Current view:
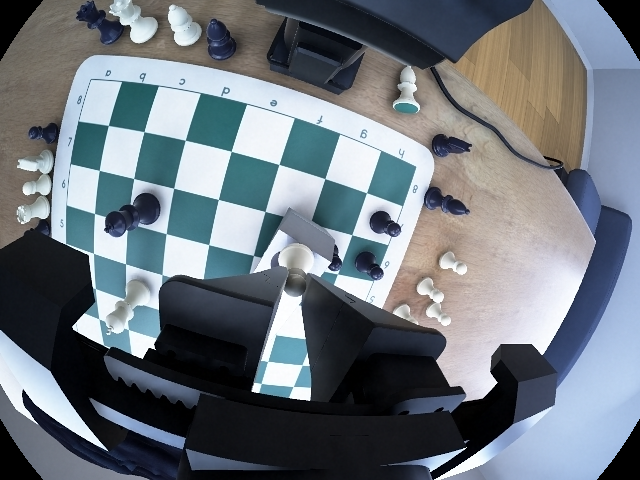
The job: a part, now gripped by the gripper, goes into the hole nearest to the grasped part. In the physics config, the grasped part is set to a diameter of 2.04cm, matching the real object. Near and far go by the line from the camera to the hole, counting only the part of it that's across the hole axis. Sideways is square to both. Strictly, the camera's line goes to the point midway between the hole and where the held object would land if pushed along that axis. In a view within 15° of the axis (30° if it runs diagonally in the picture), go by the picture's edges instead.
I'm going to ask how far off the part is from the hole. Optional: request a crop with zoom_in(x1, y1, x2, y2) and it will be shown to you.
zoom_in(250, 180, 380, 310)
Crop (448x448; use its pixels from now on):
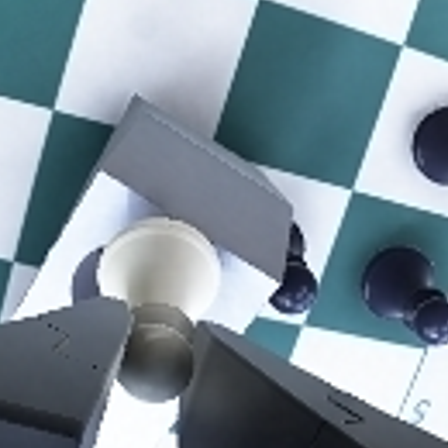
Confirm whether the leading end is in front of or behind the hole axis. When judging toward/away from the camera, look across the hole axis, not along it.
In front
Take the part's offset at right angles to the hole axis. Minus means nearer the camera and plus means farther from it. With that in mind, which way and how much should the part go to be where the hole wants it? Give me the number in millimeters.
+10 mm
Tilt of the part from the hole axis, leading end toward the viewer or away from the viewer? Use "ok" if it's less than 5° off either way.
ok
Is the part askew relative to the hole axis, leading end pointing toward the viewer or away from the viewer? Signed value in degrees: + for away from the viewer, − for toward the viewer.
-1
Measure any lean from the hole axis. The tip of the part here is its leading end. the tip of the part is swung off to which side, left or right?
left
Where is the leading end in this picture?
[159, 268]
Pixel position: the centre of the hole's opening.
[131, 299]
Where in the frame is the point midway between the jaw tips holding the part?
[162, 332]
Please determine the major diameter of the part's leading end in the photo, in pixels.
120 px
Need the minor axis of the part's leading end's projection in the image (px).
102 px
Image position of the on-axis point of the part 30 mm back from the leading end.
[153, 378]
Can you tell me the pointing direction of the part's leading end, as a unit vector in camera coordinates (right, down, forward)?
[-0.05, -0.46, 0.89]
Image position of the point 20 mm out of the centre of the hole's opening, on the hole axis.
[102, 356]
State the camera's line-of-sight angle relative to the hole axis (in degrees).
31°
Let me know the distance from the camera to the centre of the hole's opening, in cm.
15.6 cm
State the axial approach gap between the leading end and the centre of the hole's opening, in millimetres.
3 mm
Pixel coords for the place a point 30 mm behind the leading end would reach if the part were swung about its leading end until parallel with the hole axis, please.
[117, 359]
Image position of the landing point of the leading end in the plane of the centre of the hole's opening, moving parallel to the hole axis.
[162, 260]
